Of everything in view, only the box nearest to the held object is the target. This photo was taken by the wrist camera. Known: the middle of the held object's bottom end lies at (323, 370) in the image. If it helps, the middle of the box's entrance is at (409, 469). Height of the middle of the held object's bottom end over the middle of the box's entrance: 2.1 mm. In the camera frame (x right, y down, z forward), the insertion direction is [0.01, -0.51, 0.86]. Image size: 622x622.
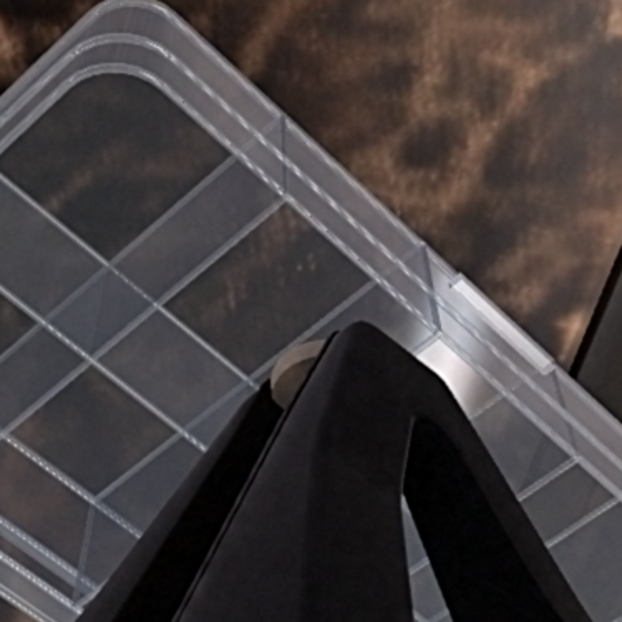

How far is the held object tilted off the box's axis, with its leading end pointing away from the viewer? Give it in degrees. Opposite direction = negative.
-8
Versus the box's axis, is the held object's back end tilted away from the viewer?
Yes
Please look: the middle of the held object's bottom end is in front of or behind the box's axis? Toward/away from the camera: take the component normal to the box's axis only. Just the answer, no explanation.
In front
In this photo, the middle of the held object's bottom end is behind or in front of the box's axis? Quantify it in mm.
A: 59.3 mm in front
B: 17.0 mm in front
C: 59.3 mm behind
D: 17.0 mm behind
B
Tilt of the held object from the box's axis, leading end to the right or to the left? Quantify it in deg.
2 deg left
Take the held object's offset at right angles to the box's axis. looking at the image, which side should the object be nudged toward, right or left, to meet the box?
right
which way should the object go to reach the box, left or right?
right
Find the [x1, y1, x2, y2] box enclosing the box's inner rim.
[248, 338, 571, 586]
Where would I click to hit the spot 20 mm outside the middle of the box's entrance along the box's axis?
(422, 592)
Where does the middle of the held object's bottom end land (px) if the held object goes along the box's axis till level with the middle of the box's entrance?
(323, 359)
